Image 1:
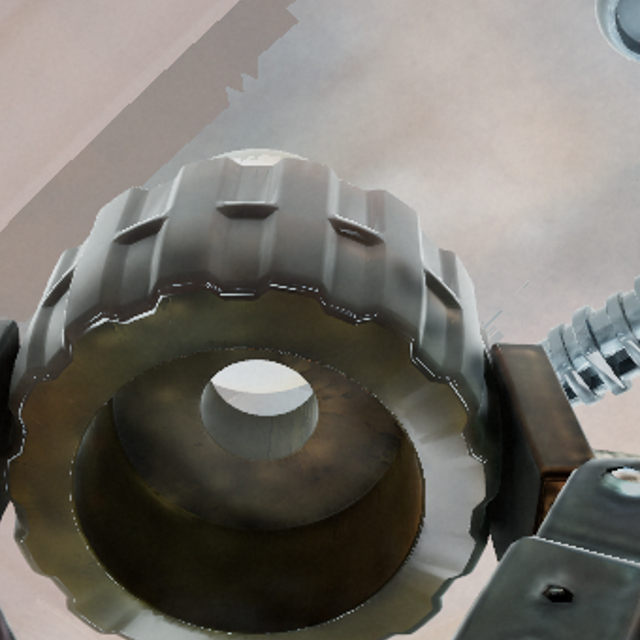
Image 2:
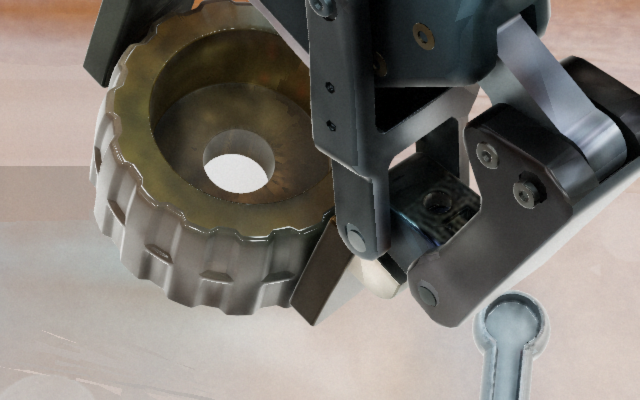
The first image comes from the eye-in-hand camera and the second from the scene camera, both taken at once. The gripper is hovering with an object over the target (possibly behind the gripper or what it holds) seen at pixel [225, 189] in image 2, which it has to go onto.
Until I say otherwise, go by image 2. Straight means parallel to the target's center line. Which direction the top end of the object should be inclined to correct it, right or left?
It should be inclined to the left.

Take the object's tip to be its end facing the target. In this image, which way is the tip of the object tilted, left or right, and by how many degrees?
Left, 5 degrees

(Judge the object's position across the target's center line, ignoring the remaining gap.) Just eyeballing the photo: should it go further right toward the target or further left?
It should go further left.

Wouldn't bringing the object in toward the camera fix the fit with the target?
No

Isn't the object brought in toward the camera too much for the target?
Yes

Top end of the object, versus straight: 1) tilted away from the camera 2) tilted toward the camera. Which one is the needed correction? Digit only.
2
